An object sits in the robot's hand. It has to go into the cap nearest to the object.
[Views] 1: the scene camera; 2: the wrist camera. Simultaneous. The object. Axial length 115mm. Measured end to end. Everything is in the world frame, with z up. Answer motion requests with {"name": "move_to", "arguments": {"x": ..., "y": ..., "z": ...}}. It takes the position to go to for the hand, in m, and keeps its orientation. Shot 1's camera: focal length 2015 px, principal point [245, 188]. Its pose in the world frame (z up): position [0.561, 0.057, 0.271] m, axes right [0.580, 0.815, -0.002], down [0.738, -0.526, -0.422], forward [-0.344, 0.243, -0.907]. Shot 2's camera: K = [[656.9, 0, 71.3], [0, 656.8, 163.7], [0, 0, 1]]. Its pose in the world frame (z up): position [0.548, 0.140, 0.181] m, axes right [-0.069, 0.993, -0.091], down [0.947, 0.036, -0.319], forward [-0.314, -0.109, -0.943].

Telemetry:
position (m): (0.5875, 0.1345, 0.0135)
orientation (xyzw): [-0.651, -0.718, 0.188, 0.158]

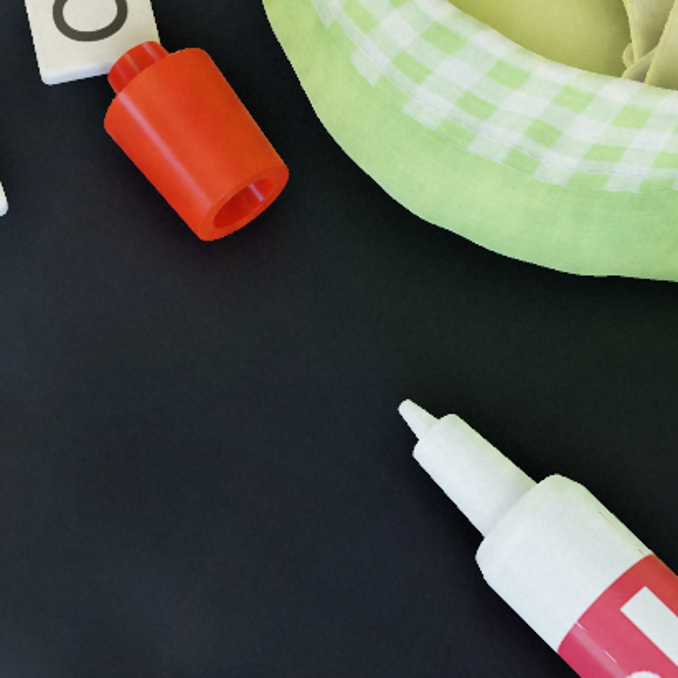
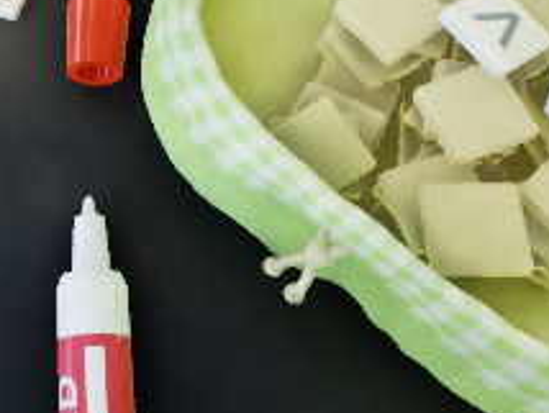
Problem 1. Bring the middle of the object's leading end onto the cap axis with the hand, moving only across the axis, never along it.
{"name": "move_to", "arguments": {"x": 0.5875, "y": 0.1341, "z": 0.0141}}
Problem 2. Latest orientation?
[-0.651, -0.718, 0.188, 0.158]
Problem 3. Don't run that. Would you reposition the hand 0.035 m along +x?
{"name": "move_to", "arguments": {"x": 0.6225, "y": 0.1345, "z": 0.0135}}
